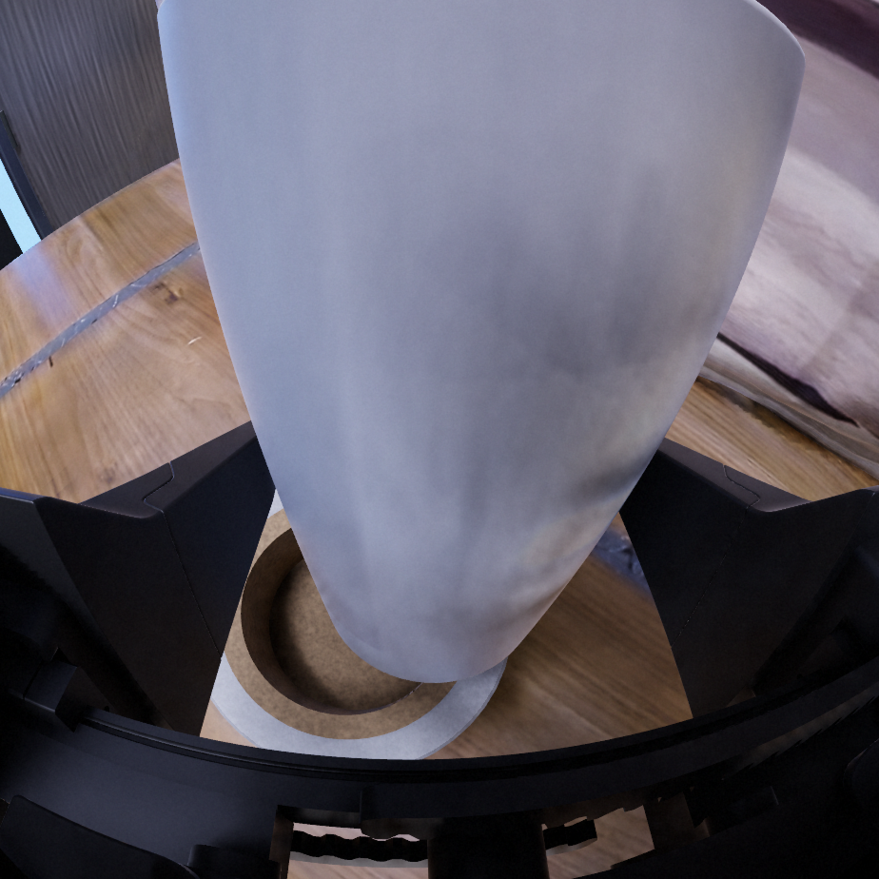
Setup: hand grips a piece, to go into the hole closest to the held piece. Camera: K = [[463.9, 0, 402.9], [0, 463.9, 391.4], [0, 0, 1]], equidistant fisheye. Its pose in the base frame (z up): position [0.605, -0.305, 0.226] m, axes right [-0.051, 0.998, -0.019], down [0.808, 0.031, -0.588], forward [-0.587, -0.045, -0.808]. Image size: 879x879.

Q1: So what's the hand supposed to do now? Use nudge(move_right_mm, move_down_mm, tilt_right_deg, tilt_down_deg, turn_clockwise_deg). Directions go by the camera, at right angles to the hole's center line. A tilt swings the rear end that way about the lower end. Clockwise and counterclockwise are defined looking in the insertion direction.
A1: nudge(-31.4, 7.6, -2, 16, 0)
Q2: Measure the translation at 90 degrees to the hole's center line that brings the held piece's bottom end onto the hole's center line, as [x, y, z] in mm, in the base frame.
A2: [9.2, -31.0, 0.0]
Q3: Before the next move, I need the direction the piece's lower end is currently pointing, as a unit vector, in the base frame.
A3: [0.28, -0.02, -0.96]
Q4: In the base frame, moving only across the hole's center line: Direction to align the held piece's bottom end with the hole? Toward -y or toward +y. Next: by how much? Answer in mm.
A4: -y, 31.0 mm
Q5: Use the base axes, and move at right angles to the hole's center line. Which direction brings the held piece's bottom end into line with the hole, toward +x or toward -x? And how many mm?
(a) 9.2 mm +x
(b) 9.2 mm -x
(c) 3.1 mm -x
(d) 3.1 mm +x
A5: a
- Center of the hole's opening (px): (342, 610)
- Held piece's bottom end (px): (432, 584)
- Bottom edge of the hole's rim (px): (339, 715)
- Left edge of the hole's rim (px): (241, 603)
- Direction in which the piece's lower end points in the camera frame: [-0.01, 0.79, 0.61]
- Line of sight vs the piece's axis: 29 deg
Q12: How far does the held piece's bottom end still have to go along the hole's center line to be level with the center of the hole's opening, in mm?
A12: Hard to tell from nearly end-on: roughly 7 to 25 mm. A look from the side would settle it.
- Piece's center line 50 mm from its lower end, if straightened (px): (440, 539)
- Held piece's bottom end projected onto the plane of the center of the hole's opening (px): (430, 590)
